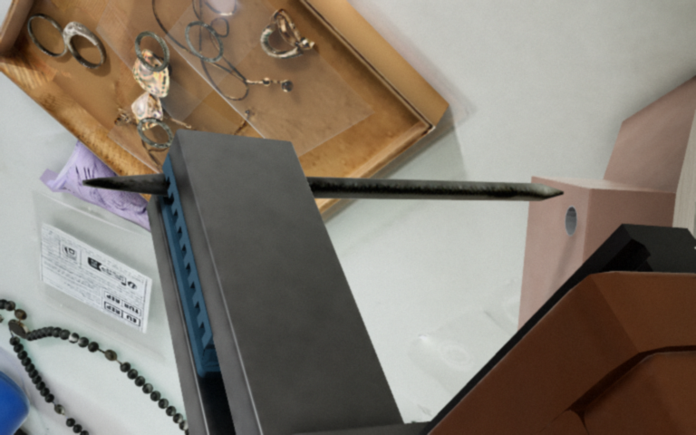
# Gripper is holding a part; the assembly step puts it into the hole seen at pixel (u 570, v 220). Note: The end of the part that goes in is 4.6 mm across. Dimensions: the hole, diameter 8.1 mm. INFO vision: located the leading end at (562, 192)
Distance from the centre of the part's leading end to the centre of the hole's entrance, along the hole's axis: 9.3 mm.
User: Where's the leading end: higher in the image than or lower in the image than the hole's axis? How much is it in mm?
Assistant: 7 mm higher
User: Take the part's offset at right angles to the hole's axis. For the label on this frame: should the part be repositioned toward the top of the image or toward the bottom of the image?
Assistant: Bottom
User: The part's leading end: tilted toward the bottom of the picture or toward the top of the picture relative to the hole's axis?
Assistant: up
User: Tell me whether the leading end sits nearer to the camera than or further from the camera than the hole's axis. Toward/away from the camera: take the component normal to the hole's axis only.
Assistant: nearer
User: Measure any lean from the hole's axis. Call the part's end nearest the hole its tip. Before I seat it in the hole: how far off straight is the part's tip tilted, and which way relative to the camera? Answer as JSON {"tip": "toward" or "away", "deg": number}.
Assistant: {"tip": "away", "deg": 26}
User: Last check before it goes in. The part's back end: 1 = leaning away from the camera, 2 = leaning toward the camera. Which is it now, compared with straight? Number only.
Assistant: 2
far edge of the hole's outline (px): (565, 220)
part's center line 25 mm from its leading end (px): (491, 191)
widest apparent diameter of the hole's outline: 29 px
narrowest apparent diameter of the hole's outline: 11 px
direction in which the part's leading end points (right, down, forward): [0.84, 0.00, 0.55]
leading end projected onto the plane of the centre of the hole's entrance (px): (596, 194)
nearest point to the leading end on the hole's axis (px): (539, 219)
